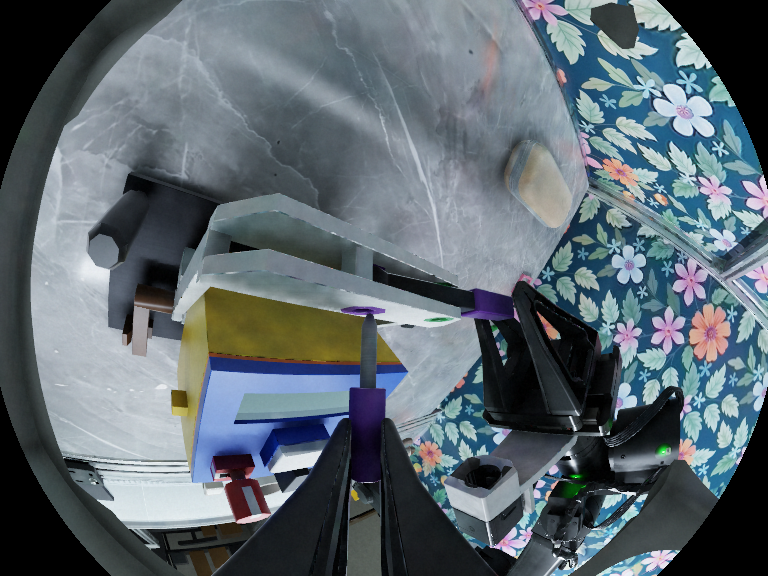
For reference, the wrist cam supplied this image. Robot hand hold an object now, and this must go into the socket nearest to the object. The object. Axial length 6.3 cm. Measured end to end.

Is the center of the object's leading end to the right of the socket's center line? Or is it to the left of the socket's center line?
Right

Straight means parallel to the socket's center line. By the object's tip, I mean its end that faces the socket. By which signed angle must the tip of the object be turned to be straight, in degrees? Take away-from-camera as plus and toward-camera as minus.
-3.2°

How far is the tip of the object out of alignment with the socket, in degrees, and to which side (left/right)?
1.5 degrees, right

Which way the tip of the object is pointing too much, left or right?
It points too much to the right.

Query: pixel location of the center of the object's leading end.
[369, 313]

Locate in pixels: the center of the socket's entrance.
[363, 310]

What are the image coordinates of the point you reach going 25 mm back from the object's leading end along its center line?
[368, 379]

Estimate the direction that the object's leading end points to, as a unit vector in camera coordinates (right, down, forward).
[0.02, -0.94, 0.33]

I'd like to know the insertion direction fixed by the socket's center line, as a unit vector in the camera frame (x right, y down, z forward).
[-0.01, -0.96, 0.27]

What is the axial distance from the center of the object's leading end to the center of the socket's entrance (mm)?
1.1 mm

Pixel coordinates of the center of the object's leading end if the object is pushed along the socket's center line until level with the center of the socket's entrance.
[369, 311]
